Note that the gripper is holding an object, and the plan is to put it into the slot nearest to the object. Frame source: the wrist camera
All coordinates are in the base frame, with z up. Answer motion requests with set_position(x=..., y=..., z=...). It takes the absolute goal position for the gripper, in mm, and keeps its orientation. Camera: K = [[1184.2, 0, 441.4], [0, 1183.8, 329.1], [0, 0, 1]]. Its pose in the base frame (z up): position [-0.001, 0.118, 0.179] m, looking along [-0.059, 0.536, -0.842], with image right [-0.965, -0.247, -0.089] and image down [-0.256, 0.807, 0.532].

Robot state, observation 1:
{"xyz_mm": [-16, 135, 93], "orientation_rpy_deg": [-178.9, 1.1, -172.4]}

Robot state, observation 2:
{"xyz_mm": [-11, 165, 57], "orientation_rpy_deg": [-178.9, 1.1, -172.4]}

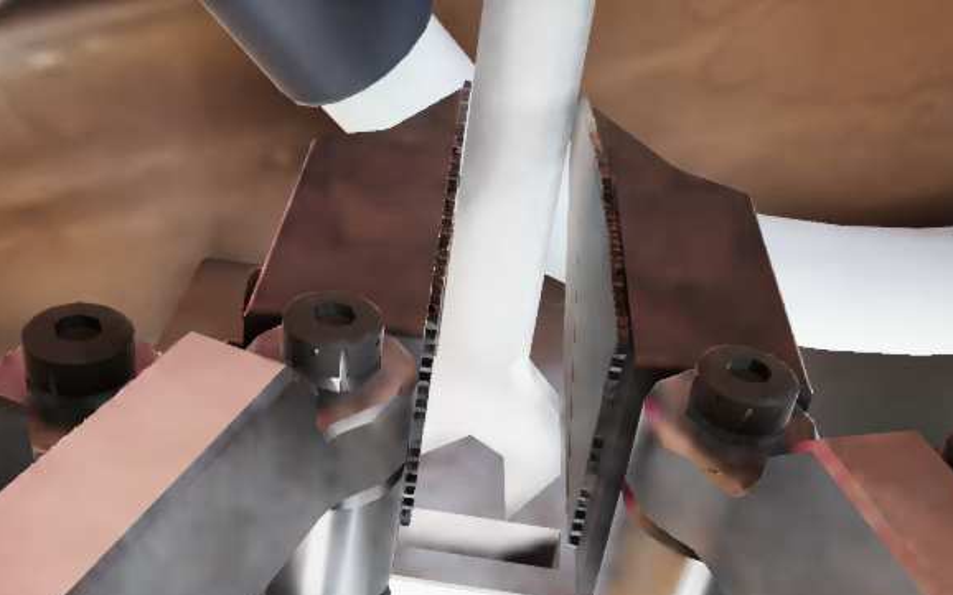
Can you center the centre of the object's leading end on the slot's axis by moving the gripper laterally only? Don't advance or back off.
set_position(x=-11, y=165, z=61)

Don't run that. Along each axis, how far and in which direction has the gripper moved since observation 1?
[5, 30, -36]
